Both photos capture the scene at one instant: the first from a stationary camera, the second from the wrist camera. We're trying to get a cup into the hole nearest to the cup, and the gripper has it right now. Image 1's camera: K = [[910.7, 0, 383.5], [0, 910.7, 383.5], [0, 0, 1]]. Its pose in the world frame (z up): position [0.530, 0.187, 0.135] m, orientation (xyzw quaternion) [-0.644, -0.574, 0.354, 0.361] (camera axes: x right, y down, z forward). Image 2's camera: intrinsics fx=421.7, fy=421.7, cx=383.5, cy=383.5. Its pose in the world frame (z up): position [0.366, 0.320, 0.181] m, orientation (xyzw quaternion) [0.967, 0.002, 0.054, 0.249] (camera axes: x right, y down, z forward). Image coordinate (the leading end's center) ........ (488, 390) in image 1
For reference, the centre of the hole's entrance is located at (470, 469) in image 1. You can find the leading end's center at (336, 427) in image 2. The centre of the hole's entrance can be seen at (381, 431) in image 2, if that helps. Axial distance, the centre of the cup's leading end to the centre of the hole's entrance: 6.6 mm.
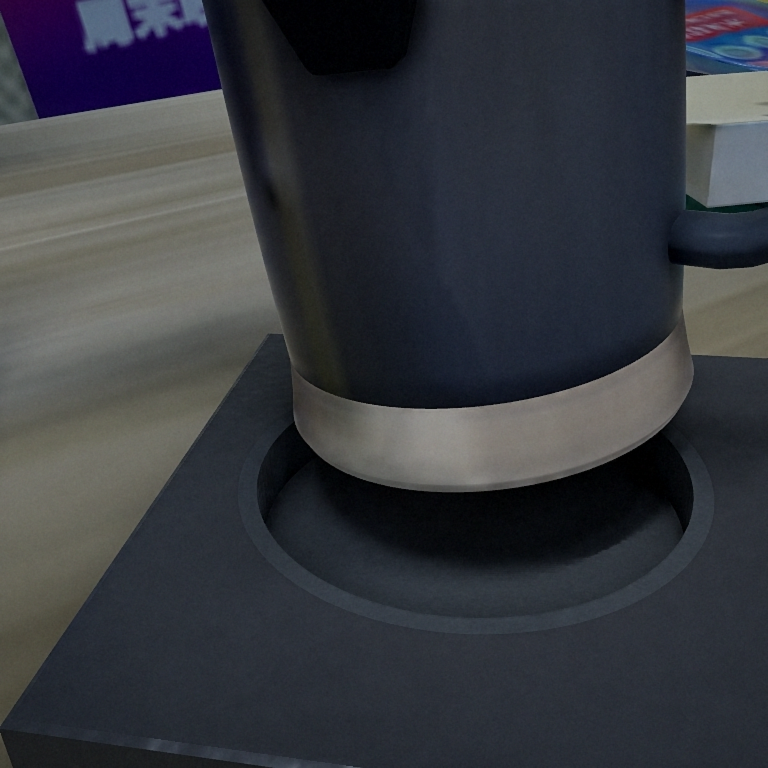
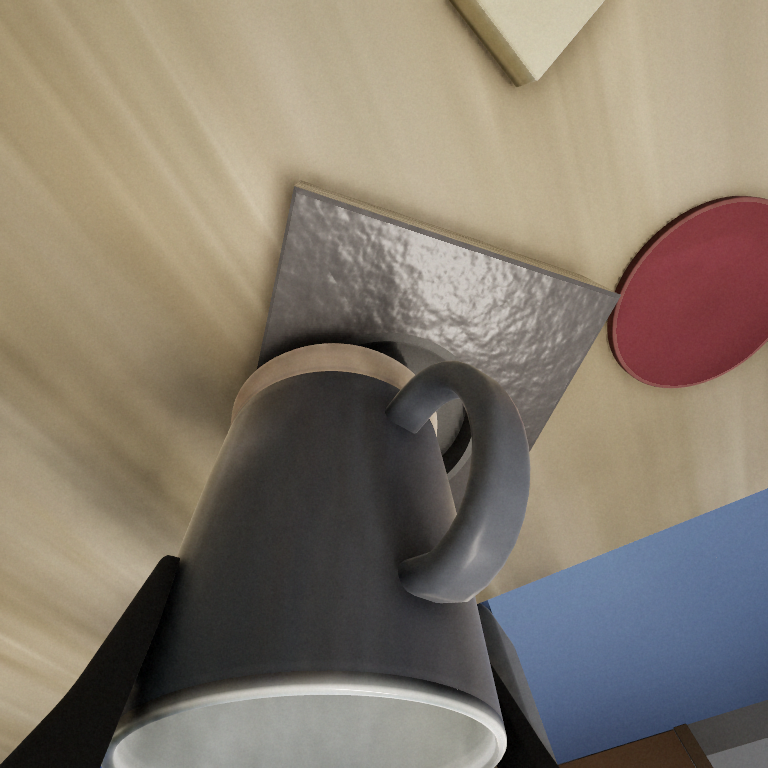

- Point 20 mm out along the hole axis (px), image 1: (470, 381)
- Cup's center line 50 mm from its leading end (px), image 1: (456, 157)
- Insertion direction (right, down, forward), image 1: [0.04, 0.87, 0.49]
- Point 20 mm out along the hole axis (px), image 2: (386, 460)
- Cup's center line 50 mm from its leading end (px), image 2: (328, 535)
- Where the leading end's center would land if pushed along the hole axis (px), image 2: (336, 418)
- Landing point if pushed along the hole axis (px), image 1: (487, 416)
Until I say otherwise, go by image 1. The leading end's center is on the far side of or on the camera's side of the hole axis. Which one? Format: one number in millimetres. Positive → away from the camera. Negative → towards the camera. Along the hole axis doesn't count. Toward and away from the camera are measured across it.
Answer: +20
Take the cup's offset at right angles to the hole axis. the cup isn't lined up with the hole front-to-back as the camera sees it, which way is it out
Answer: back, away from the camera
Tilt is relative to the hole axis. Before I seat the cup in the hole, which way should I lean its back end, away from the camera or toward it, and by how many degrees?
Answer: Toward the camera, by 2 degrees.
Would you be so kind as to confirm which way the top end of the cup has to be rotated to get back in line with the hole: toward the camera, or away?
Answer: Toward
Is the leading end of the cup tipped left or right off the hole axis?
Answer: Right
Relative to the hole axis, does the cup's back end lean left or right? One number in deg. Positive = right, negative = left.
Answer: -8
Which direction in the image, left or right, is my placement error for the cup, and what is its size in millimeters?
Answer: Right, 3 mm
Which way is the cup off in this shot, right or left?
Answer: It's off to the right.
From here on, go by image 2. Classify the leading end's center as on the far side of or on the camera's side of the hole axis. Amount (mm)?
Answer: Camera's side, 9 mm
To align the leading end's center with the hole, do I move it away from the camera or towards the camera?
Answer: Away
